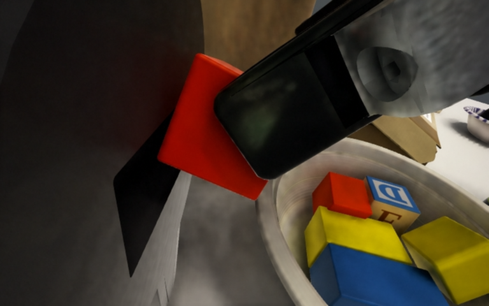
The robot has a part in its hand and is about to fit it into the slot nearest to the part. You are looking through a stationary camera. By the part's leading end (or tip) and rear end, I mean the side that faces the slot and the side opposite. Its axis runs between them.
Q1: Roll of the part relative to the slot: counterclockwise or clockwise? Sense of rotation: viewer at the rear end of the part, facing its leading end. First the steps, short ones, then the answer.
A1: Across its leading end, its midline runs from (185, 127) to (214, 57)
Matched to the slot, that would run from (186, 125) to (213, 57)
So it's rolled about 9° clockwise
=> clockwise
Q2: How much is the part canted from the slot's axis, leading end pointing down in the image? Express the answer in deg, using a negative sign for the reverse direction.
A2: -15
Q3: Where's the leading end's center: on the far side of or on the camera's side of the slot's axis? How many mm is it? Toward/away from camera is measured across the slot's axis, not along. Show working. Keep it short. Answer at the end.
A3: Leading end at (198, 94), slot at (172, 154)
Gap along the axis ≈ 4.1 mm
Pushed straight in, it lands at (187, 92)
Its miss has a component of 5.6 px away from the camera
Scale that way ≈ 0.71 px/mm
Offset = 5.6 / 0.71 = 7.9 mm
=> far side, 7.9 mm
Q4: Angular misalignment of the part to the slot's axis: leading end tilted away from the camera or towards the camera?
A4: towards
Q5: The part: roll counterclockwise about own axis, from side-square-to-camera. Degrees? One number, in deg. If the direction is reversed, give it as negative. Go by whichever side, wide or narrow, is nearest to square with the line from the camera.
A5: 11
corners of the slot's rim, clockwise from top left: (195, 83), (191, 146), (130, 279), (112, 179)
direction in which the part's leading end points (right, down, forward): [-0.89, -0.41, -0.18]
